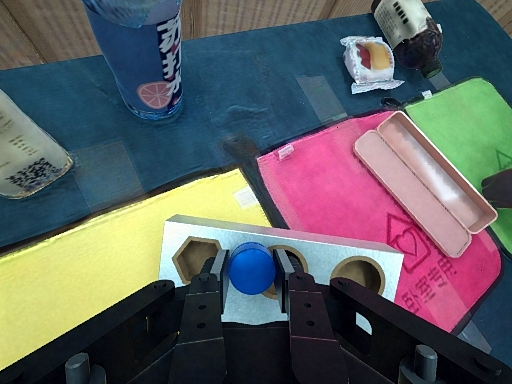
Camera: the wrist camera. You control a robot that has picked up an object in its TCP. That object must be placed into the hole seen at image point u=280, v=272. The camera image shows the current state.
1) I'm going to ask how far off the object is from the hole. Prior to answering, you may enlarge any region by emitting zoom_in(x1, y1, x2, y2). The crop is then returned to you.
zoom_in(150, 170, 310, 330)
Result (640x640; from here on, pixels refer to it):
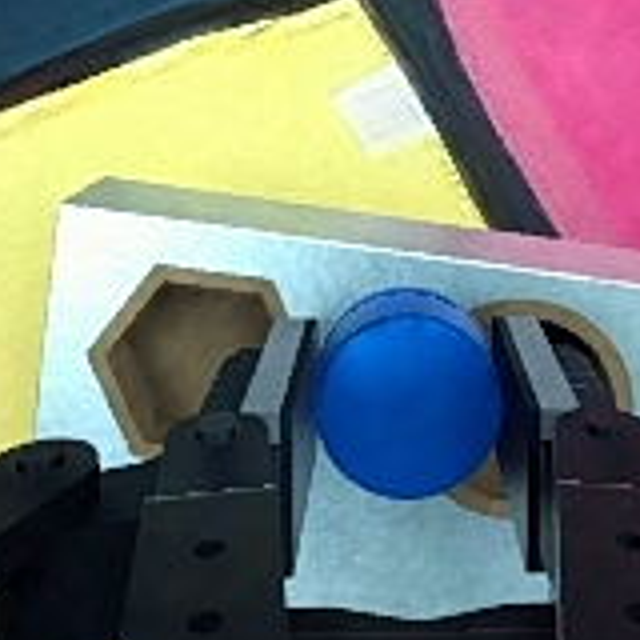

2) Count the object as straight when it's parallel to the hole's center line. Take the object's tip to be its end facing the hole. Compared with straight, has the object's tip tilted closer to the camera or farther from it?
Farther from the camera.

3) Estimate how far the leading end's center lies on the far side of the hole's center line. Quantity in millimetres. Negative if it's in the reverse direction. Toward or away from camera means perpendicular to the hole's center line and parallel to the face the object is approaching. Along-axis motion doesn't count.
-12.3

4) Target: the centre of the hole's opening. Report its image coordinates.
[520, 411]

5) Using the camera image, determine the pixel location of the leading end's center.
[405, 372]

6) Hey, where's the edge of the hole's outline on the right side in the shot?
[615, 396]

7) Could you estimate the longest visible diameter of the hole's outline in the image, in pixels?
192 px

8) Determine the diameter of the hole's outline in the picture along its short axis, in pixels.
183 px

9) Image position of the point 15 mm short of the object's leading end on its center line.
[407, 405]

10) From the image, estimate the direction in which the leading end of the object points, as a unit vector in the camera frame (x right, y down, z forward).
[-0.03, -0.02, 1.00]

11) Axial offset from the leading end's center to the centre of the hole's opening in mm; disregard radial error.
4.9 mm

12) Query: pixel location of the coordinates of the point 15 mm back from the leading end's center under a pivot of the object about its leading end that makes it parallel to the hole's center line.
[405, 412]

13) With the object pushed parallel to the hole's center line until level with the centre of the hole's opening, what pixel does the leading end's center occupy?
[405, 360]
